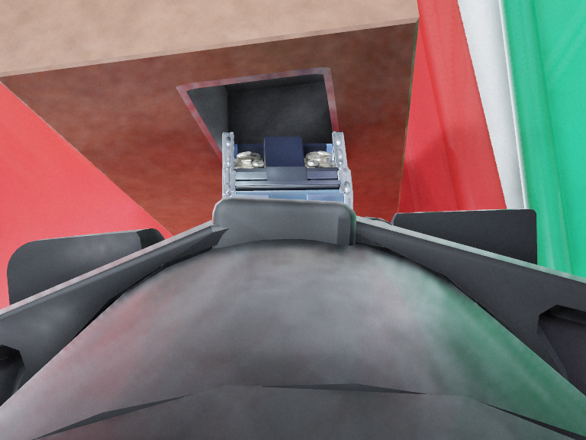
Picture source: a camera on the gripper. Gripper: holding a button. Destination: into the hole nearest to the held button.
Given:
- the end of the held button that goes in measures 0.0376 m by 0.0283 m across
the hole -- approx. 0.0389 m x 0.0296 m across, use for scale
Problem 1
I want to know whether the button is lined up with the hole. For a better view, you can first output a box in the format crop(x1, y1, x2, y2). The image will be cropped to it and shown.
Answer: crop(170, 0, 470, 300)
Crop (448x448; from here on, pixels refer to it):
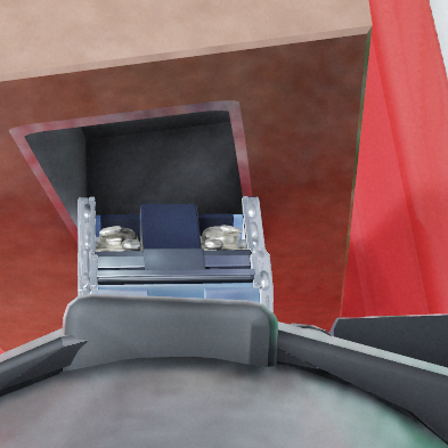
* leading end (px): (163, 242)
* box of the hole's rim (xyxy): [21, 108, 247, 246]
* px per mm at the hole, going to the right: 6.2
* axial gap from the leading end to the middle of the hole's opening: 0.5 cm
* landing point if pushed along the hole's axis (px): (162, 215)
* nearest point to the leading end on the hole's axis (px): (149, 215)
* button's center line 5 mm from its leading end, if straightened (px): (164, 269)

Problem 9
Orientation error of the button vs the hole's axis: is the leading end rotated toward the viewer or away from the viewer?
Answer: away

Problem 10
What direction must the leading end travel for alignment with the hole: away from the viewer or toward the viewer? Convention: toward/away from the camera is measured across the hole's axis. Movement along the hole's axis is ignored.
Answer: toward

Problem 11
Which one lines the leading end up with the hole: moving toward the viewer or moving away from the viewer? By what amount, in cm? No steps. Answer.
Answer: 1.0 cm toward

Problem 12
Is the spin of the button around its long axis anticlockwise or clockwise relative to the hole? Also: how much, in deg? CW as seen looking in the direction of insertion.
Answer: 12.7° clockwise

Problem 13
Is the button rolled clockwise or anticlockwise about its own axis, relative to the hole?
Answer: clockwise
